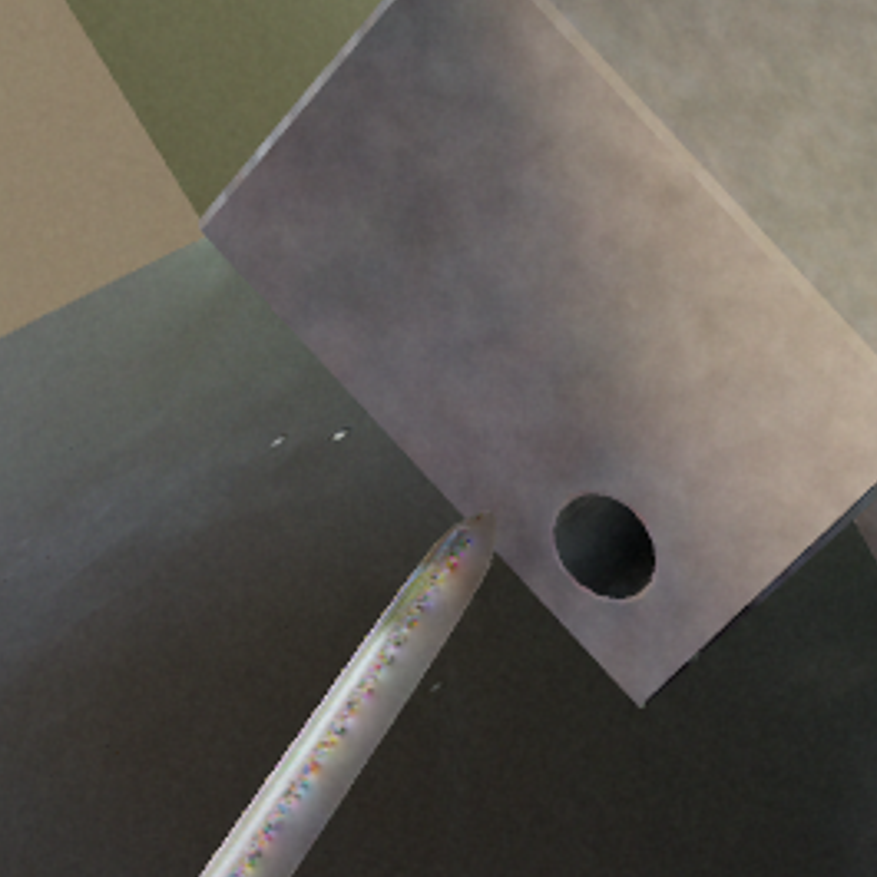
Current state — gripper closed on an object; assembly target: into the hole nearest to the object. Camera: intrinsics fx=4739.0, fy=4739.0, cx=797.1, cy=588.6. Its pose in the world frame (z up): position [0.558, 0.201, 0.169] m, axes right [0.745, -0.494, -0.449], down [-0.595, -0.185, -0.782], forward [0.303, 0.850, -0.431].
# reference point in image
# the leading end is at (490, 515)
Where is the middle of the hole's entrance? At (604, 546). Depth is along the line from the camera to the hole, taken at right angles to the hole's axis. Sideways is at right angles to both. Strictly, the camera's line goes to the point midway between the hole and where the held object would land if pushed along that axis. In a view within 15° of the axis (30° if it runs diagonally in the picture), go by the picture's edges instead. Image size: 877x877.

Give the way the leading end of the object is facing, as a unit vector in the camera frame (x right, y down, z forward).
[0.38, -0.62, 0.69]
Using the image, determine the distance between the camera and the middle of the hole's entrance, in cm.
30.3 cm
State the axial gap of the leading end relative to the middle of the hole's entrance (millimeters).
4.8 mm
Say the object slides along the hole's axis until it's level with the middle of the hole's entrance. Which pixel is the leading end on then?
(529, 484)
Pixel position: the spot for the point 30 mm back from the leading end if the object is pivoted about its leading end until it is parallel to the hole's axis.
(221, 726)
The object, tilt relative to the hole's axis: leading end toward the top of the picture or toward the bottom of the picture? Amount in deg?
Up, 12°
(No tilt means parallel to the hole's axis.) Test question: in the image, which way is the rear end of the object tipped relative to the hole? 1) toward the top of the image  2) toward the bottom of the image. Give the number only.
2
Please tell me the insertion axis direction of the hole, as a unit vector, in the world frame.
[0.84, 0.50, -0.21]
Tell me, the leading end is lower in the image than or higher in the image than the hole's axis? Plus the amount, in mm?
Higher, 6.1 mm
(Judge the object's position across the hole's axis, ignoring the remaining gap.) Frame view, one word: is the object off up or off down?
up
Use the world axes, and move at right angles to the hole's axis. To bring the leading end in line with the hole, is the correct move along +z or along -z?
-z
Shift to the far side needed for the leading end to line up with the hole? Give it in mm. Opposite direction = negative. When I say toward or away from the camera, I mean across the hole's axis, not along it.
-1.6
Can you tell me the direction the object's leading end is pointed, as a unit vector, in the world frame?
[0.86, 0.51, 0.02]
